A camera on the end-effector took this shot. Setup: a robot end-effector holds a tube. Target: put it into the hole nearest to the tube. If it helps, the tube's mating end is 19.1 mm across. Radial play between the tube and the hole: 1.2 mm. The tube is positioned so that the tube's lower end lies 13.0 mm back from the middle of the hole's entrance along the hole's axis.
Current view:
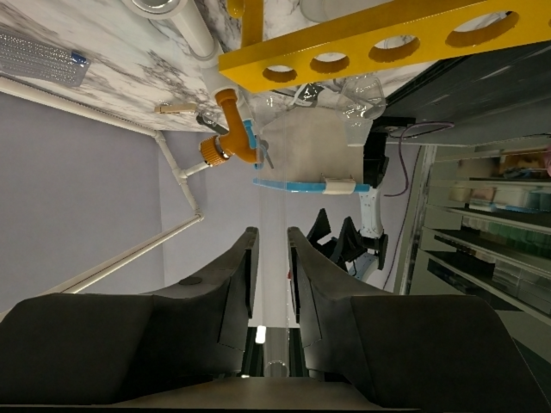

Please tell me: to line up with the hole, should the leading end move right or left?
right
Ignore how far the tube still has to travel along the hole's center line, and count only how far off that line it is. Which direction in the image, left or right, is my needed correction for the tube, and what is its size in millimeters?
Right, 5.8 mm
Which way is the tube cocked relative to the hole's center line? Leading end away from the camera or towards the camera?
away
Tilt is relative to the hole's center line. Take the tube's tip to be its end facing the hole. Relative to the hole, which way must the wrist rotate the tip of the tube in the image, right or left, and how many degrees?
Right, 4 degrees
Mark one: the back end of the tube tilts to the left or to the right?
right
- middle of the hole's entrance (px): (279, 74)
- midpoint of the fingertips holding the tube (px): (272, 222)
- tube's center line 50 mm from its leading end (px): (271, 173)
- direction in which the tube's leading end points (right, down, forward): [-0.02, -0.99, -0.11]
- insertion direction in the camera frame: [0.04, -0.99, -0.15]
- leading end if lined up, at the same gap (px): (278, 96)
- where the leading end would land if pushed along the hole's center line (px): (270, 74)
